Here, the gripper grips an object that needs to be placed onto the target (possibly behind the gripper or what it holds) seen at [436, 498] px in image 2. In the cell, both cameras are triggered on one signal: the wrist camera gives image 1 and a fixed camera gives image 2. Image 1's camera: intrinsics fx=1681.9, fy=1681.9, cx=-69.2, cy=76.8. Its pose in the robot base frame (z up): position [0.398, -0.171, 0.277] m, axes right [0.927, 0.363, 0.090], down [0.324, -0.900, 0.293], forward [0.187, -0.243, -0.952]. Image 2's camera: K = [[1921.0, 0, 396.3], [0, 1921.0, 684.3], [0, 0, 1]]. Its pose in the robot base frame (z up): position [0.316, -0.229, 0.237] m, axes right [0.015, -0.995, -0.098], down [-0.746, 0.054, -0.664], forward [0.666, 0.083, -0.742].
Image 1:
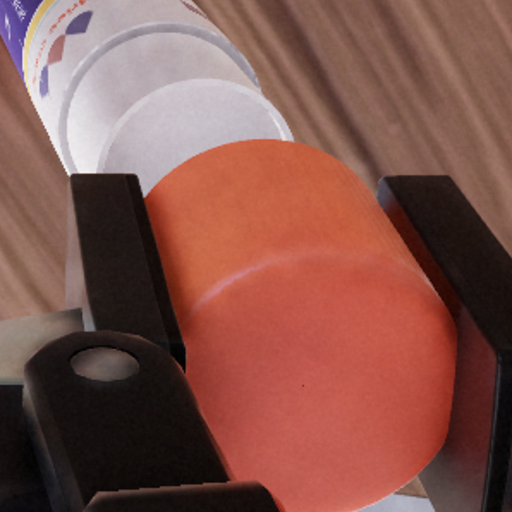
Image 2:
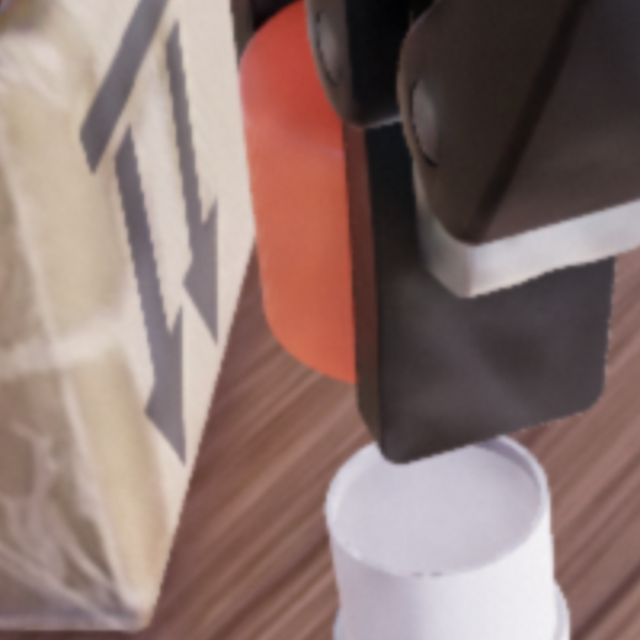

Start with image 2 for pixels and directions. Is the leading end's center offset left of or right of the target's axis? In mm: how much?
left, 0.8 mm

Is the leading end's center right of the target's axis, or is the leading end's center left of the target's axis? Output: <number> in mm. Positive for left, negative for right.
+0.8

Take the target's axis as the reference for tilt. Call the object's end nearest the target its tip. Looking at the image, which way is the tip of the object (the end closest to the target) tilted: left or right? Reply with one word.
left

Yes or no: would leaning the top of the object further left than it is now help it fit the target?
yes

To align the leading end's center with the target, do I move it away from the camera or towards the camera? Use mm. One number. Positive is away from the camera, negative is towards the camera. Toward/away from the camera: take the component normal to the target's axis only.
+1.4

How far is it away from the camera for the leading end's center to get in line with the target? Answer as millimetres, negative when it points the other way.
+1.4

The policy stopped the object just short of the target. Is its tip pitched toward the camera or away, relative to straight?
Its tip is pitched away from the camera.

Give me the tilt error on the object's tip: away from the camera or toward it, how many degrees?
Away from the camera, 4°
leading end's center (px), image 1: (254, 264)
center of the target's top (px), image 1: (197, 176)
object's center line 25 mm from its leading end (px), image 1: (311, 389)
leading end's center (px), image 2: (405, 292)
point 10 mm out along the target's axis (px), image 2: (428, 426)
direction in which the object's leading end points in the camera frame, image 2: [0.05, 0.62, 0.78]
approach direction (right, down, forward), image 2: [0.10, 0.66, 0.74]
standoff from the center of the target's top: 27.9 mm
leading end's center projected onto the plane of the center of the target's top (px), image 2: (430, 508)
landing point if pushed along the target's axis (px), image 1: (188, 167)

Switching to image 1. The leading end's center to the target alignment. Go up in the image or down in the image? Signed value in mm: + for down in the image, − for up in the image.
+1.2

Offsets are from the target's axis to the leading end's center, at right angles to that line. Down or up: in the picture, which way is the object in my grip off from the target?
up

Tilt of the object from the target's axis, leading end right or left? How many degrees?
right, 4°

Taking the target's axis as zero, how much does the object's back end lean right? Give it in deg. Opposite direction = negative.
-4
